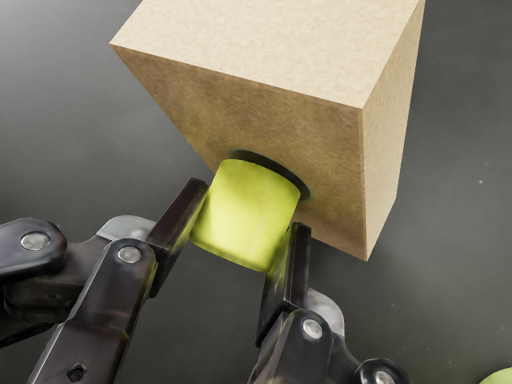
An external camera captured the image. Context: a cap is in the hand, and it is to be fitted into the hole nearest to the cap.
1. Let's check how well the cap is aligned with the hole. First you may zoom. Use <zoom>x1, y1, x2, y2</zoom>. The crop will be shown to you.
<zoom>190, 110, 390, 310</zoom>
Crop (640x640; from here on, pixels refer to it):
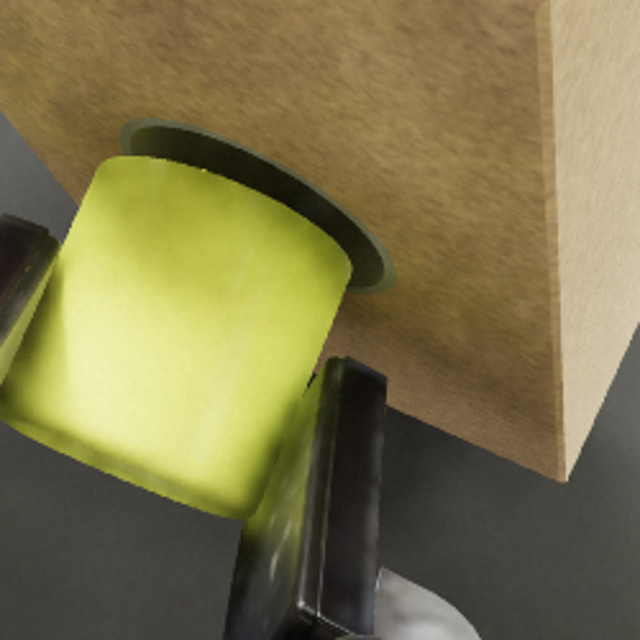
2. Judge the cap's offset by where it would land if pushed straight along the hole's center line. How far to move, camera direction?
2 mm toward the camera.
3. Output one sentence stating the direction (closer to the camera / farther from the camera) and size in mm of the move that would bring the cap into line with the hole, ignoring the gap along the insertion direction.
Move it 2 mm closer to the camera.
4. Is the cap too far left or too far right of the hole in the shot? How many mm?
Left, 2 mm
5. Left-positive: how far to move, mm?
-2 mm
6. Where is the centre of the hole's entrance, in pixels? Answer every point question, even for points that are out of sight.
(254, 211)
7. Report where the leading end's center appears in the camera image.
(223, 223)
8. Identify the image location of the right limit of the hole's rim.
(378, 282)
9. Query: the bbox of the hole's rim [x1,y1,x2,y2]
[130, 126, 384, 287]
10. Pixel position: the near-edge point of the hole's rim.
(280, 169)
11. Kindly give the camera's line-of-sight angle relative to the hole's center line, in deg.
72 degrees
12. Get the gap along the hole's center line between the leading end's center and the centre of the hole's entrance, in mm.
2 mm
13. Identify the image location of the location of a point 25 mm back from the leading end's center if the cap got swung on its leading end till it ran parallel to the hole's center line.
(112, 417)
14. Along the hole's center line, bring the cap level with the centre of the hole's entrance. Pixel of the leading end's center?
(233, 207)
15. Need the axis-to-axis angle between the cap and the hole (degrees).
7 degrees
